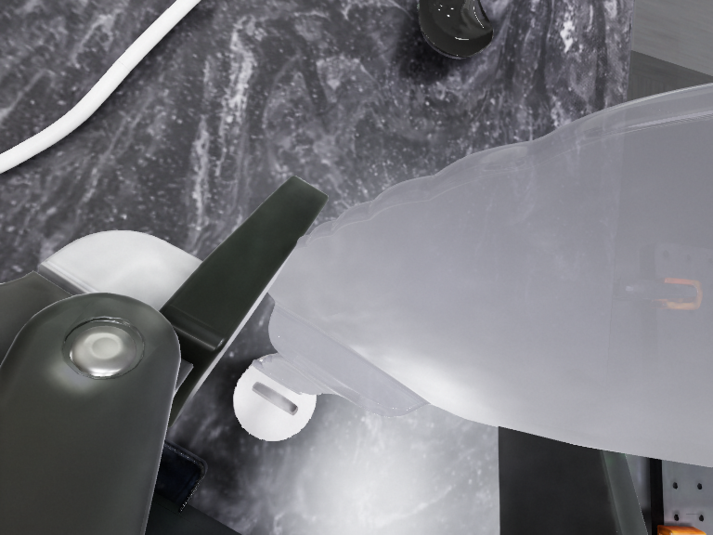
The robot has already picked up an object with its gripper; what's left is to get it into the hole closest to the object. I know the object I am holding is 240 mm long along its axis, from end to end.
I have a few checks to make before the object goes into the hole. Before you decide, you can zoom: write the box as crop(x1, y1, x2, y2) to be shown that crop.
crop(190, 300, 330, 440)
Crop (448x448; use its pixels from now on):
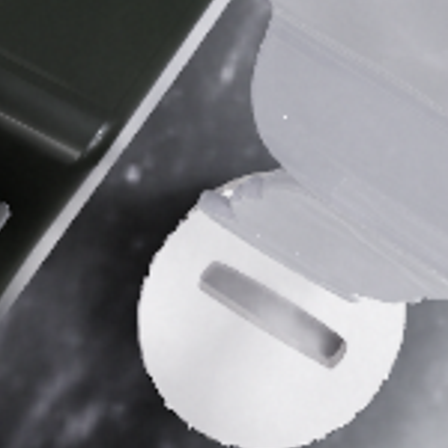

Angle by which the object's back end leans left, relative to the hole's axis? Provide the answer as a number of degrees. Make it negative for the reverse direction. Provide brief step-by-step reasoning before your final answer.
Leading end at [266, 244]
50 mm back along its center line: [329, 236]
If it were straight, that would be at [262, 284]
The difference has a component of 66.6 px right
At about 8.24 px/mm, that's 66.6 / 8.24 = 8.1 mm
Its back end leans asin(8.1 / 50) = 9° that way, so its leading end points left
So: -9

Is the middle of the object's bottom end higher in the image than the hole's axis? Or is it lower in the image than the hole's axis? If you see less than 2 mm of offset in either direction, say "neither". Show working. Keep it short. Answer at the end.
Leading end at [266, 244], hole at [273, 314]
Gap along the axis ≈ 1.2 mm
Pushed straight in, it lands at [266, 244]
Its miss has a component of 70.1 px up in the image
Scale that way ≈ 6.49 px/mm
Offset = 70.1 / 6.49 = 10.8 mm
So: Higher

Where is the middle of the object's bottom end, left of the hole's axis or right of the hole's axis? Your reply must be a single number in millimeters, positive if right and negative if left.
-1.5

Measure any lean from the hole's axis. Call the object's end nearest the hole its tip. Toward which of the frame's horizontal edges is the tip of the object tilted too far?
Toward the bottom edge

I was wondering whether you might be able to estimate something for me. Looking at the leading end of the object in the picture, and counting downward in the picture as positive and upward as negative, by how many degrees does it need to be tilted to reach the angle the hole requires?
-6°

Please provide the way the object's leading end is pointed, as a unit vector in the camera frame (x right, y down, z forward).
[-0.34, 0.26, 0.91]

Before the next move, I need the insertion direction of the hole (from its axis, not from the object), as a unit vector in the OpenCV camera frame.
[-0.18, 0.16, 0.97]
